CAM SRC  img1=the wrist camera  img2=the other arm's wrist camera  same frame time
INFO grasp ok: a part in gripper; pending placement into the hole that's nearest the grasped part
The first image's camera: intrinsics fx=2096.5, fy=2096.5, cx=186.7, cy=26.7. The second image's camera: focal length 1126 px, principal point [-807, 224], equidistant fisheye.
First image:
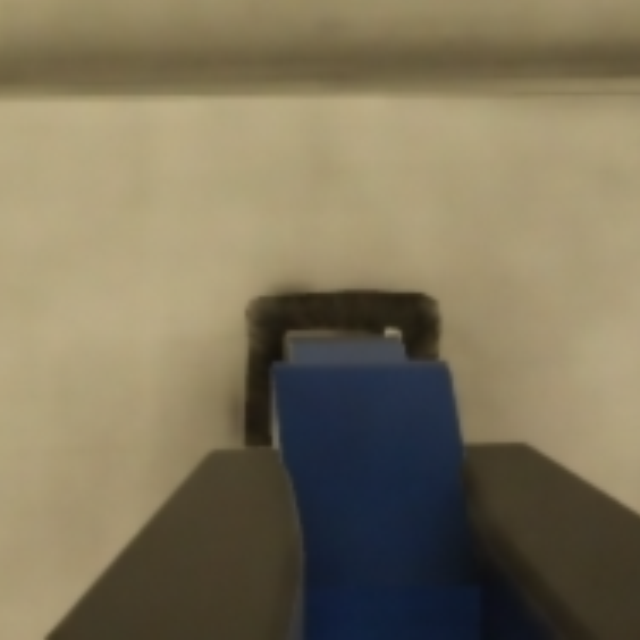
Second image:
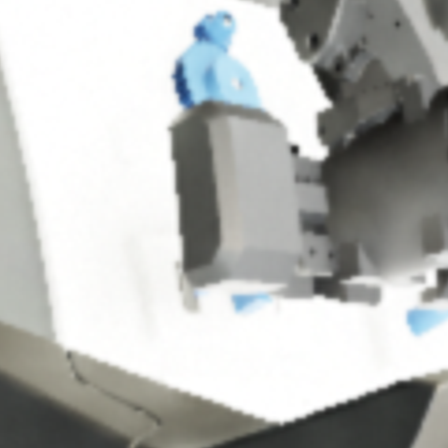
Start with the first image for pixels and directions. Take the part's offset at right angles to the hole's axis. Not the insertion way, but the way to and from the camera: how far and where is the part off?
1.9 mm too close to the camera
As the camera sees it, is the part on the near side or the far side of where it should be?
the near side
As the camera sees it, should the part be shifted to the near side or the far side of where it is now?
the far side
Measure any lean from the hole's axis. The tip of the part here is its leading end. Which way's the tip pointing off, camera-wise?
Toward the camera.
